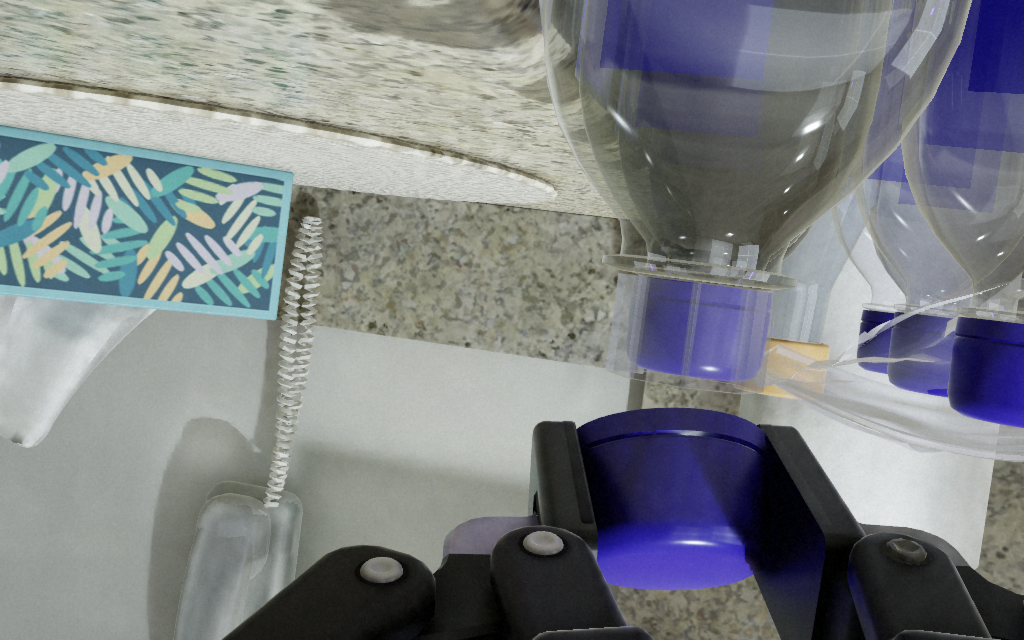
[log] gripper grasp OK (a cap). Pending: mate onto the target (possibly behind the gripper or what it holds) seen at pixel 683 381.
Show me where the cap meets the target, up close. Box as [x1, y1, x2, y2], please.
[540, 260, 920, 640]
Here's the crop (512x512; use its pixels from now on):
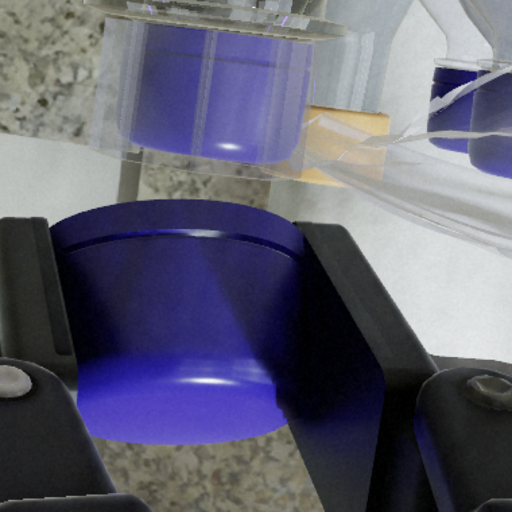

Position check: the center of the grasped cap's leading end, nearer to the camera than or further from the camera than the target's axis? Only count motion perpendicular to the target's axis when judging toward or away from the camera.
nearer

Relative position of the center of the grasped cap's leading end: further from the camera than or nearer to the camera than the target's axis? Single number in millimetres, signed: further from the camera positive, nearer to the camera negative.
-9.3

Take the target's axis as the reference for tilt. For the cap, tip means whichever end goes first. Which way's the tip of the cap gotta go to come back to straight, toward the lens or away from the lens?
Toward

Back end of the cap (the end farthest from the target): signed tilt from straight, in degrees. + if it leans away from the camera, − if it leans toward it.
-28.1°

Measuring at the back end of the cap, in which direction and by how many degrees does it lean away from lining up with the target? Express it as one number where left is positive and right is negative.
-9.7°
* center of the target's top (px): (193, 163)
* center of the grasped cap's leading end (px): (168, 248)
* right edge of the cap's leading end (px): (303, 247)
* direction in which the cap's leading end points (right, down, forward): [0.02, -0.89, 0.45]
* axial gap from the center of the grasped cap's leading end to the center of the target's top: 9.4 mm
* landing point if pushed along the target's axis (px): (179, 168)
